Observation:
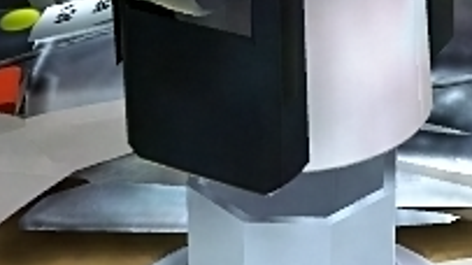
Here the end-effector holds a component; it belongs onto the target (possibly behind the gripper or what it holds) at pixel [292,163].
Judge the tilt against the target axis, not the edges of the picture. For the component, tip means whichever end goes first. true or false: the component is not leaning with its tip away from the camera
true
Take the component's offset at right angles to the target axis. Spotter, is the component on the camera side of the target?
No
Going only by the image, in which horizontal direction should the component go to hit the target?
Leftward
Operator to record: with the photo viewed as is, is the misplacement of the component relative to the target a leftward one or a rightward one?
Rightward
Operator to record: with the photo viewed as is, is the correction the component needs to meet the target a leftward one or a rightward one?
Leftward
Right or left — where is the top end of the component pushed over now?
It is pushed over to the left.
